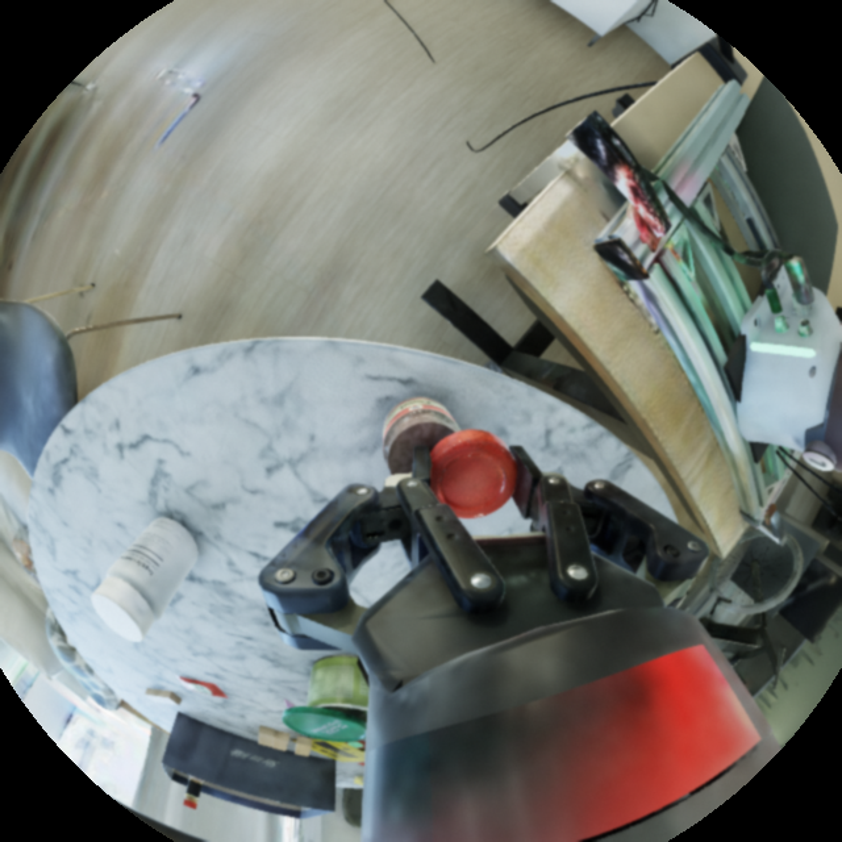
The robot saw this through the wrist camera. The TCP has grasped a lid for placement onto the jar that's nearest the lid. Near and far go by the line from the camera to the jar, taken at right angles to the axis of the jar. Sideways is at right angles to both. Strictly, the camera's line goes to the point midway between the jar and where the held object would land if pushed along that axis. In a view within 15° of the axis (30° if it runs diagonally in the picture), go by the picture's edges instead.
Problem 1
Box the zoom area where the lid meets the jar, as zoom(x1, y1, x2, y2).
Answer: zoom(380, 330, 630, 580)
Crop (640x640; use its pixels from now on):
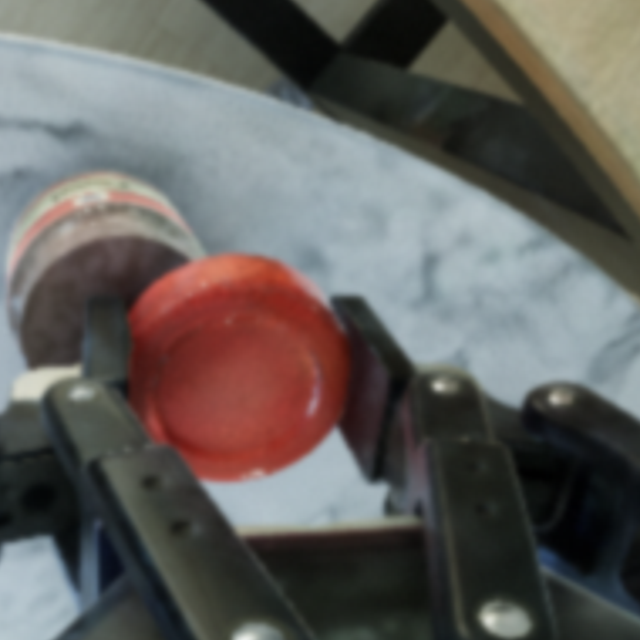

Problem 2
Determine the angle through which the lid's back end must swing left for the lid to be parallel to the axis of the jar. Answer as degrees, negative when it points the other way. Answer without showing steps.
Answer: -8

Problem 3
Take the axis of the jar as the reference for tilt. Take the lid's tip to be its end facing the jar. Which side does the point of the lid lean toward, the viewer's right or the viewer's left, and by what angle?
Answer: The viewer's right, 8°

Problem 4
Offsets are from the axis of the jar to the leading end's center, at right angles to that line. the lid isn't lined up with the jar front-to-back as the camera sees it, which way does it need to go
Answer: forward, toward the camera

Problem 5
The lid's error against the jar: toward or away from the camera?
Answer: Away
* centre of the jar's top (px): (120, 332)
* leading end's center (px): (229, 356)
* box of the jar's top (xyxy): [19, 235, 219, 419]
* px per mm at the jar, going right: 5.1
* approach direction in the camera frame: [-0.11, -0.28, 0.95]
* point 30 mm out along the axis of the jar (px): (143, 403)
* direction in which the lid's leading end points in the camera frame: [0.00, -0.38, 0.92]
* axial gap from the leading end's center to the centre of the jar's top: 7 mm
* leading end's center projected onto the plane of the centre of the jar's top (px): (220, 341)
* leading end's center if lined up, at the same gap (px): (125, 347)
